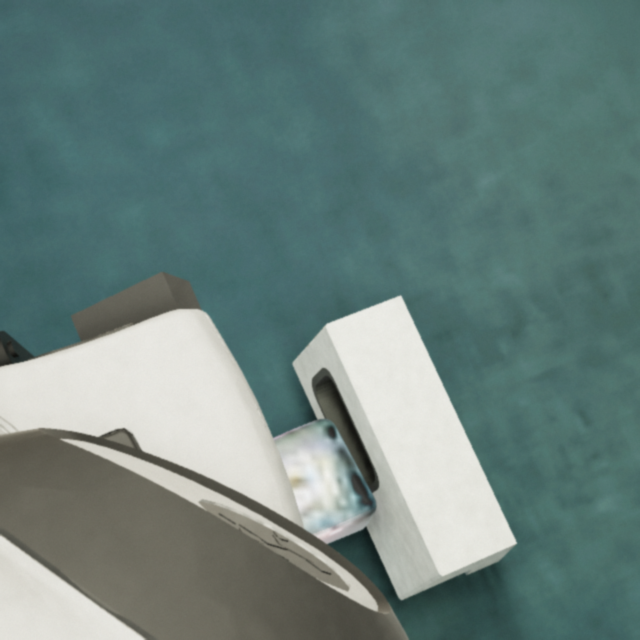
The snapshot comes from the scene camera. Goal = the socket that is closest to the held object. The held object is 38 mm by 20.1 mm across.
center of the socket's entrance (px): (344,432)
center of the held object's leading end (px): (351,468)
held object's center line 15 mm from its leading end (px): (312,485)
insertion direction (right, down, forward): [0.87, -0.33, 0.35]
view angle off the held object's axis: 69°
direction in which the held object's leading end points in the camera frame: [0.87, -0.34, 0.36]
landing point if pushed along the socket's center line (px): (355,467)
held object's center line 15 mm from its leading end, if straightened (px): (312,485)
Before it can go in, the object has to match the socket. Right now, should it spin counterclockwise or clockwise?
clockwise
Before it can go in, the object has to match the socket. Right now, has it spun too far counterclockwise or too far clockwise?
counterclockwise
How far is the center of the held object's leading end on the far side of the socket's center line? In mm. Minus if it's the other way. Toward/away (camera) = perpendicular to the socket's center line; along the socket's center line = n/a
+3.1
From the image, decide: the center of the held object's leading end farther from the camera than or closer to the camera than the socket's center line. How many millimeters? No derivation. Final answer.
3.1 mm farther
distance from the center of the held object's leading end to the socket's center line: 12.4 mm
